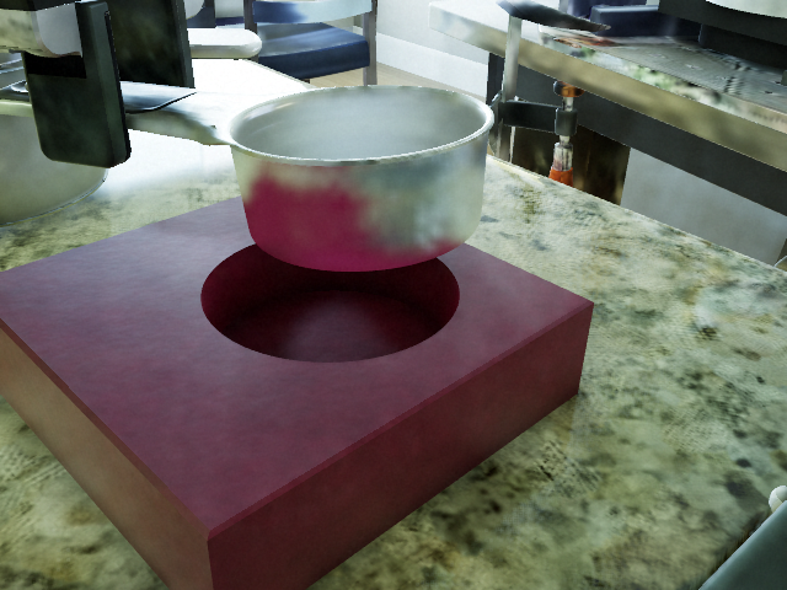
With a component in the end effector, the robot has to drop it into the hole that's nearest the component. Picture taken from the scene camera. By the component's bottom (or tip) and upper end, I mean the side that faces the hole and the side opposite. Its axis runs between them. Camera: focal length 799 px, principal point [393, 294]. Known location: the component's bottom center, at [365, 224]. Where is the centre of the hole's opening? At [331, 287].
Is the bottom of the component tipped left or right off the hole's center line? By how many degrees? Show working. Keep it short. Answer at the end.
Bottom at [365, 224]
20 mm back along its center line: [360, 142]
If it were straight, that would be at [366, 143]
The difference has a component of 6.0 px left
At about 4.46 px/mm, that's 6.0 / 4.46 = 1.3 mm
Its upper end leans asin(1.3 / 20) = 4° that way, so its bottom points right
Answer: right, 4°
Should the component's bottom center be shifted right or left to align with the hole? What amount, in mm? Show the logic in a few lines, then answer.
Bottom at [365, 224], hole at [331, 287]
Gap along the axis ≈ 8.0 mm
Pushed straight in, it lands at [365, 254]
Its miss has a component of 33.7 px right
Scale that way ≈ 4.3 px/mm
Offset = 33.7 / 4.3 = 7.8 mm
Answer: left, 7.8 mm
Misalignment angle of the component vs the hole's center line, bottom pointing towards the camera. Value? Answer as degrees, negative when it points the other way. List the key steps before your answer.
Bottom at [365, 224]
20 mm back along its center line: [360, 142]
If it were straight, that would be at [366, 143]
The difference has a component of 1.7 px away from the camera
At about 1.57 px/mm, that's 1.7 / 1.57 = 1.1 mm
Its upper end leans asin(1.1 / 20) = 3° that way, so its bottom points towards the camera
Answer: 3
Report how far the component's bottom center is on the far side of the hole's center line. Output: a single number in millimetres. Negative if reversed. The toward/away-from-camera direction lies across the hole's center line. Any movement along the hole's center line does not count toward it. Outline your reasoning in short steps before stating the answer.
Bottom at [365, 224], hole at [331, 287]
Gap along the axis ≈ 8.0 mm
Pushed straight in, it lands at [365, 254]
Its miss has a component of 32.9 px away from the camera
Scale that way ≈ 2.1 px/mm
Offset = 32.9 / 2.1 = 15.7 mm
Answer: 15.7
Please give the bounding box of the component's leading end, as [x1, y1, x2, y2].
[251, 184, 479, 275]
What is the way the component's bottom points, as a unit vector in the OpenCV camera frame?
[0.04, 0.88, 0.47]
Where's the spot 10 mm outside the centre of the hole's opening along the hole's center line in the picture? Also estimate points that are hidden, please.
[331, 247]
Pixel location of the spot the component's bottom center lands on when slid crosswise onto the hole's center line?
[331, 255]
